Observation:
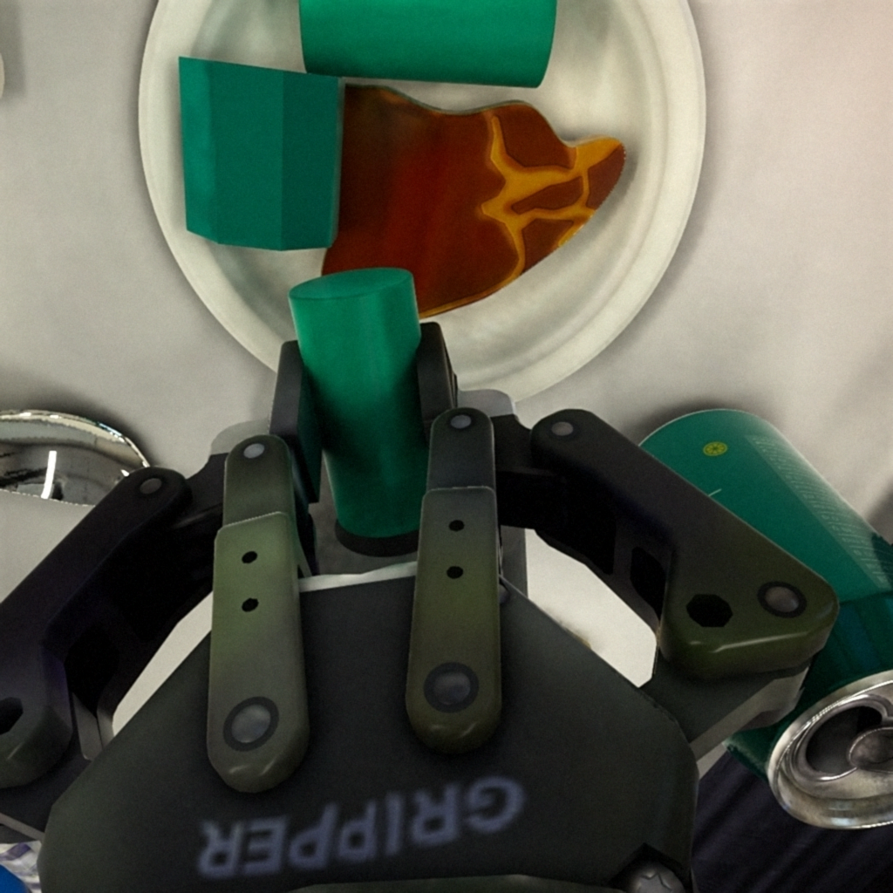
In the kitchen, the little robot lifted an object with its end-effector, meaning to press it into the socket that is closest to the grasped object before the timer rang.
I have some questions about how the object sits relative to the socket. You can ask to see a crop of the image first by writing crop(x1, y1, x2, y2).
crop(90, 250, 560, 720)
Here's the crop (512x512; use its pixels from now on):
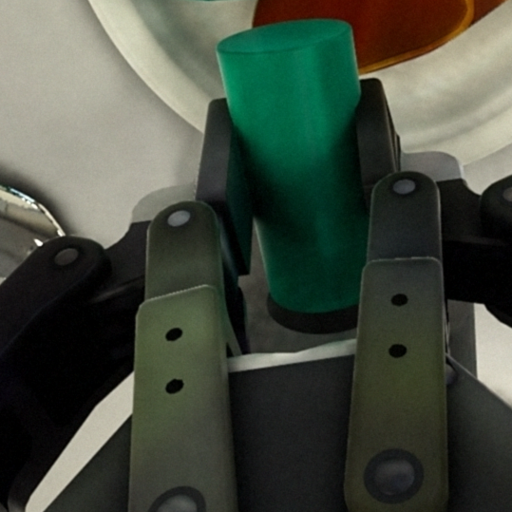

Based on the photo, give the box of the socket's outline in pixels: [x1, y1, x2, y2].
[266, 257, 396, 334]

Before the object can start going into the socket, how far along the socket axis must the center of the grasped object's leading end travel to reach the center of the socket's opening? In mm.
3.5 mm

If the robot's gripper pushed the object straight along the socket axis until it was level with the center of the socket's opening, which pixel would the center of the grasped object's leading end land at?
[330, 292]

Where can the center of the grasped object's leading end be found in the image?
[328, 280]

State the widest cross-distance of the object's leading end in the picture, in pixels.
118 px

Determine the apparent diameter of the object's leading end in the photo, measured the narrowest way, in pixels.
59 px

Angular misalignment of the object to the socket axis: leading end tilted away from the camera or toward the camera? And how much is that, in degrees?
toward, 4°

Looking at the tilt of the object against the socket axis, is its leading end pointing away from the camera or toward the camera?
toward

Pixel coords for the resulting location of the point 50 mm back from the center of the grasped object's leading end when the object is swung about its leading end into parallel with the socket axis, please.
[297, 82]

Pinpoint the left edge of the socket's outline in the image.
[266, 303]

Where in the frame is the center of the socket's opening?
[331, 293]

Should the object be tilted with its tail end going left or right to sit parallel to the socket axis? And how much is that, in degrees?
right, 1°

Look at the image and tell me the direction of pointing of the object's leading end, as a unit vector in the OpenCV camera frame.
[0.12, 0.89, 0.43]
